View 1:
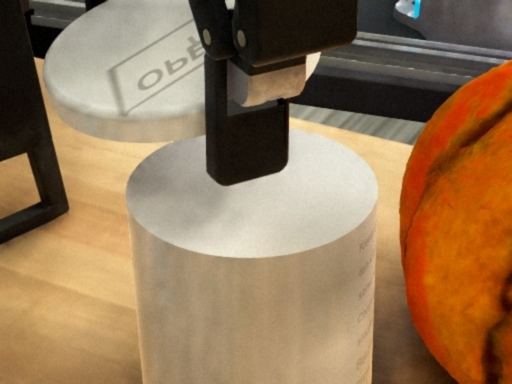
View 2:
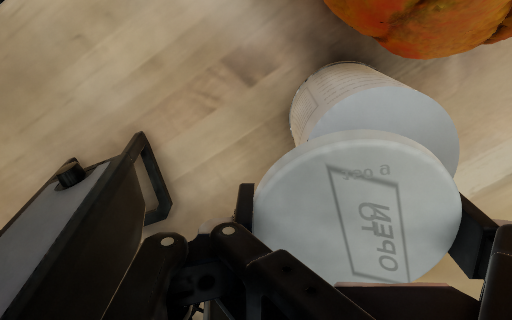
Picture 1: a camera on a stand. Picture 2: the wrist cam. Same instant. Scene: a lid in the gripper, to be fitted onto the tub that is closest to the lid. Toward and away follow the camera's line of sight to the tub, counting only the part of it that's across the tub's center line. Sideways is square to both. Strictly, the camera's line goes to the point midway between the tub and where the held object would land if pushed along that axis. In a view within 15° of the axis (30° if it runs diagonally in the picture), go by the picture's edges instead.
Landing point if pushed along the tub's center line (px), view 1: (189, 163)
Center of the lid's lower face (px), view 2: (349, 217)

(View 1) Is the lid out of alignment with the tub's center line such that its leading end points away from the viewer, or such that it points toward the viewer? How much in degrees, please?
4 degrees away
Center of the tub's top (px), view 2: (379, 163)
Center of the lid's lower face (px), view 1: (184, 64)
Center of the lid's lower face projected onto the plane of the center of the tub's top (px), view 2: (334, 182)

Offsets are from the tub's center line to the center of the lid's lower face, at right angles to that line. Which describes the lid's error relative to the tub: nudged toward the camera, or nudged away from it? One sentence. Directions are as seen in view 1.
It's nudged away from the camera.

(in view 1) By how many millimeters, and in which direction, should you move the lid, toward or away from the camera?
14.3 mm toward the camera

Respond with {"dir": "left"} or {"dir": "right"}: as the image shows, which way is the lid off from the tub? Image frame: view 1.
{"dir": "left"}

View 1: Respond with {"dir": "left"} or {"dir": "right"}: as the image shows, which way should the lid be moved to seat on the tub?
{"dir": "right"}
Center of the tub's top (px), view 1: (251, 185)
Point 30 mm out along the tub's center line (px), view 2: (402, 192)
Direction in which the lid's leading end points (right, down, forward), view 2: [0.03, -0.51, 0.86]

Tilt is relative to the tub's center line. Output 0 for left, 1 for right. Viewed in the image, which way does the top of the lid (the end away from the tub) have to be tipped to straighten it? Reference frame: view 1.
1

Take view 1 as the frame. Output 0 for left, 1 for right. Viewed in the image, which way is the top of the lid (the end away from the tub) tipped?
0
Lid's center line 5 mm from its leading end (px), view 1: (180, 49)
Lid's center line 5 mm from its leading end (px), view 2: (351, 225)
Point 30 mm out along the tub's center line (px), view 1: (249, 93)

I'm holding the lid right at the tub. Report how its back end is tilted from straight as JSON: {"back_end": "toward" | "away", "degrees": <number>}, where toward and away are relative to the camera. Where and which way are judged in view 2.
{"back_end": "away", "degrees": 8}

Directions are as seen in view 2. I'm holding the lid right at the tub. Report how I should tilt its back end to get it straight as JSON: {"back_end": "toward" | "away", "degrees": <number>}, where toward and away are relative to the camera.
{"back_end": "toward", "degrees": 8}
